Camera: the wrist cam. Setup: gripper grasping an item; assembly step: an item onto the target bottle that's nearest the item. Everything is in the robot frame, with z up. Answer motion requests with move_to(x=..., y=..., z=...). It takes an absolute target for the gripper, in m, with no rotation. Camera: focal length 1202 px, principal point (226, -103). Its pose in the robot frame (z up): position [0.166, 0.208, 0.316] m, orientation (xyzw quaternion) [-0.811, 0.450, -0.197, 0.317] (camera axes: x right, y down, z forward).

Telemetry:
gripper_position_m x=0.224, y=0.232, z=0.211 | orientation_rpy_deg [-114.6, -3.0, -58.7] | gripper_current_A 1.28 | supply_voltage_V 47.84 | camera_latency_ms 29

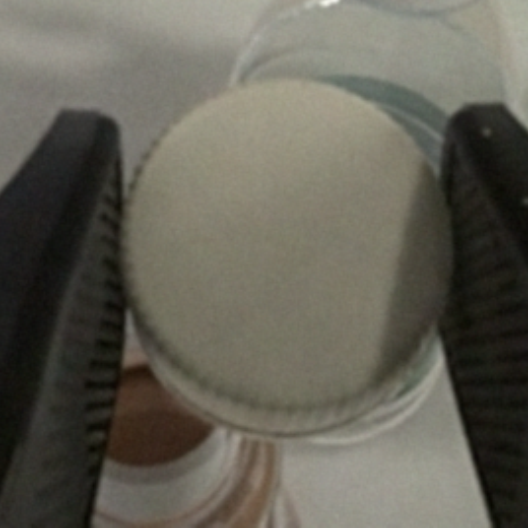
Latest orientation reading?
[-114.6, -3.0, -58.7]
